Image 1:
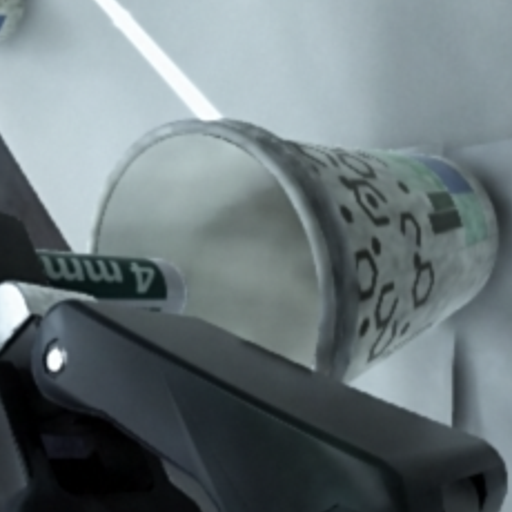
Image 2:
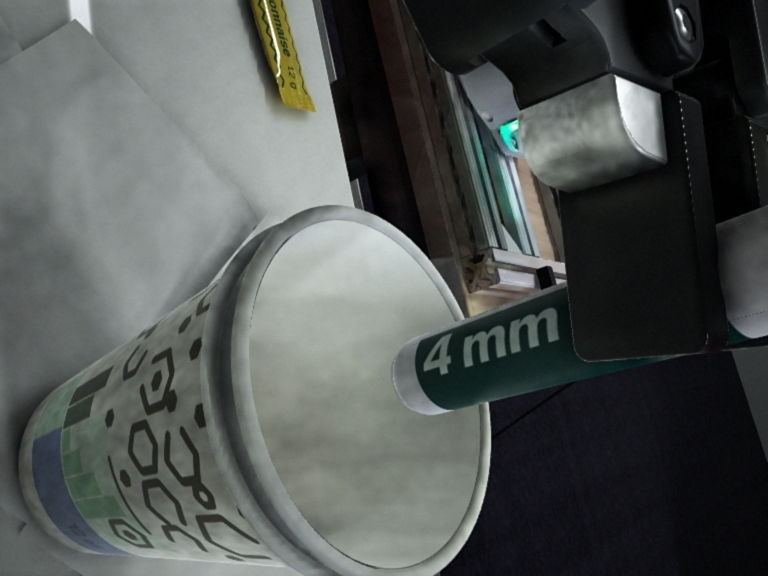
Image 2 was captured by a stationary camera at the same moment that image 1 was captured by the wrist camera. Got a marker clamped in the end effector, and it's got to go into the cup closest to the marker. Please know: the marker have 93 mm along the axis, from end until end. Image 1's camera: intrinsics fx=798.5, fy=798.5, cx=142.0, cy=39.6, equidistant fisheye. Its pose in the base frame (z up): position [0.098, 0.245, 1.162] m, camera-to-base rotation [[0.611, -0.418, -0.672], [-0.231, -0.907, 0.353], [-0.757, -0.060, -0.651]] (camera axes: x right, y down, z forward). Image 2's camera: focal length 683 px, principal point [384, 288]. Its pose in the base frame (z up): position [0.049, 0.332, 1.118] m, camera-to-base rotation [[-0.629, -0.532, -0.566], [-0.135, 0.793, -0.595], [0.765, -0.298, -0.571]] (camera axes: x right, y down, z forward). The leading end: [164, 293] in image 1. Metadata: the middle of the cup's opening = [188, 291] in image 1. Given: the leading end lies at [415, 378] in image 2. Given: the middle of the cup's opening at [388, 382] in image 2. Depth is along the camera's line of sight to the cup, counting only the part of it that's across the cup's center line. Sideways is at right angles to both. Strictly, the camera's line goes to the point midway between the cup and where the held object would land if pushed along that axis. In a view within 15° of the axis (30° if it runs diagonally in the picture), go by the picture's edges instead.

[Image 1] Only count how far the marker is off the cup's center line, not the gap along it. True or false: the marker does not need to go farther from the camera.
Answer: True
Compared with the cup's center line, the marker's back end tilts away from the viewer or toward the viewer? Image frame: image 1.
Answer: toward
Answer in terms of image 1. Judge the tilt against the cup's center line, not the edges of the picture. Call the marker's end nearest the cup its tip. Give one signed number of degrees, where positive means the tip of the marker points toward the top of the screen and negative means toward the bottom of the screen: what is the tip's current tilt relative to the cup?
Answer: -7.5
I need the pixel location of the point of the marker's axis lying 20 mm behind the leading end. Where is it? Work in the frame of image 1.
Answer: [110, 292]
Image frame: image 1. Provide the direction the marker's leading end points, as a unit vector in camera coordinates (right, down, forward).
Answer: [0.65, 0.24, 0.72]
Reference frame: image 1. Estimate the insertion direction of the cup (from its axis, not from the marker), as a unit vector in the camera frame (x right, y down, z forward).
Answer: [0.76, 0.06, 0.65]
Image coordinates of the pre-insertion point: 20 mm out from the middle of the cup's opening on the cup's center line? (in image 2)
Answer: [458, 362]
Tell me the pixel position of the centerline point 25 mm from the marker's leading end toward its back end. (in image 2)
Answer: [495, 354]
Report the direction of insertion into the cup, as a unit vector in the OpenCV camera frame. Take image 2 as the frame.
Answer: [-0.77, 0.30, 0.57]
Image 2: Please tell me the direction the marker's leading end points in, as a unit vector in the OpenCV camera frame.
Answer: [-0.61, 0.30, 0.73]
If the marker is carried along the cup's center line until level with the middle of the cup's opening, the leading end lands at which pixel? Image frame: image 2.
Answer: [390, 386]
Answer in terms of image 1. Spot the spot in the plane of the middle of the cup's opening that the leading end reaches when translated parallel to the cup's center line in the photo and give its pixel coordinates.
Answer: [186, 289]
